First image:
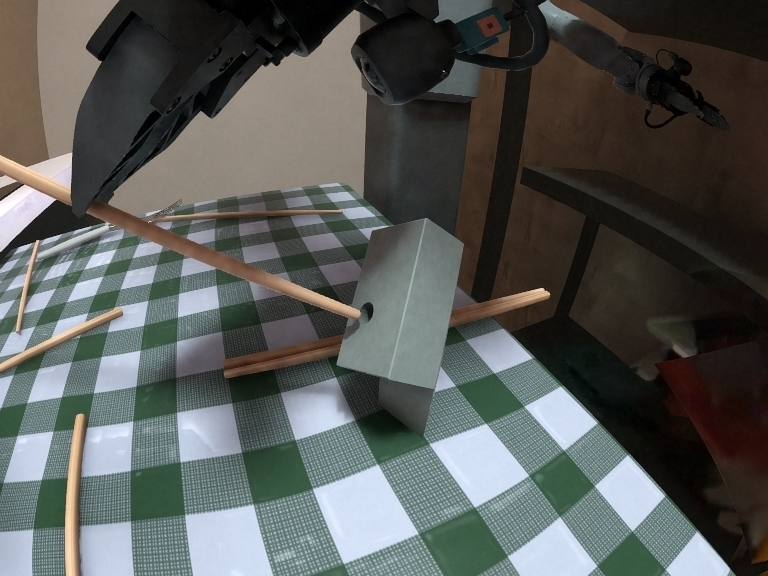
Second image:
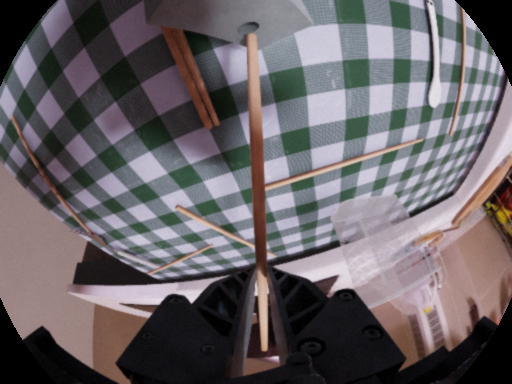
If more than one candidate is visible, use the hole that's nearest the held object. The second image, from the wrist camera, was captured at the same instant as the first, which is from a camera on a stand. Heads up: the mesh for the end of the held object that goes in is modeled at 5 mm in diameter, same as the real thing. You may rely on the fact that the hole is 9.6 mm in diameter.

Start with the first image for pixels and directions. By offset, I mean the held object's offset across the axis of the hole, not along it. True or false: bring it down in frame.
False
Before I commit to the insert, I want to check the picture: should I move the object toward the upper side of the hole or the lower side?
Move it toward the upper side in the picture.
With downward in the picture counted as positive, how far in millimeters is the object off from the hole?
+2.0 mm
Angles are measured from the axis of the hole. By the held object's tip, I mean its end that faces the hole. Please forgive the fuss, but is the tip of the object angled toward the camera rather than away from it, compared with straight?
Yes
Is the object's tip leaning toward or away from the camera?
It's leaning toward the camera.
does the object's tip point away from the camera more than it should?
no
